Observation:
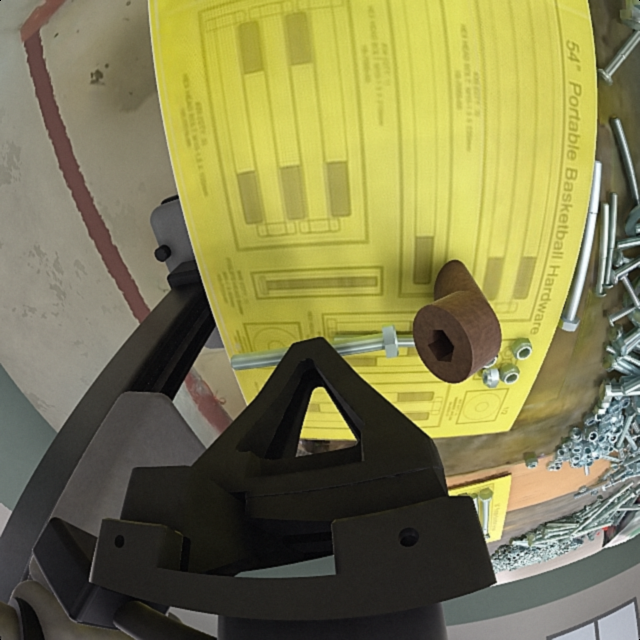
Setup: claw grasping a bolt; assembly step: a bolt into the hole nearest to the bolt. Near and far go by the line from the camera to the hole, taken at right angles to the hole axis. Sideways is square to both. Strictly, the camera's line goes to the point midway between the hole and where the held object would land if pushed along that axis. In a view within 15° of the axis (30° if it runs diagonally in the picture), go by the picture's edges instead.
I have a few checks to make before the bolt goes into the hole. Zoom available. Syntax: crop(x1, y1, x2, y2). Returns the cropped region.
crop(300, 210, 480, 390)
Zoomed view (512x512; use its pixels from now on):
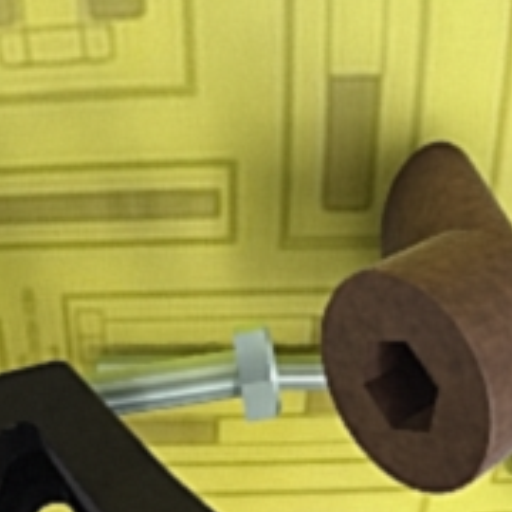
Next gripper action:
Tilt the bolt's back end 17.9° toward the bottom of the picture and 30.0° nearer to the camera, pivoting on its leading end. Shift the bolt 10.9 mm toward the bottom of the picture and 7.4 mm nearer to the camera. Then push it straight in.
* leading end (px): [275, 367]
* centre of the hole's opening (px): [399, 386]
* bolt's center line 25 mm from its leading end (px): [108, 393]
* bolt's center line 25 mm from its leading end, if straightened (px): [130, 435]
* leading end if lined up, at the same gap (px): [334, 422]
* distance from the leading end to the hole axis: 13.2 mm
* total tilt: 34.5°
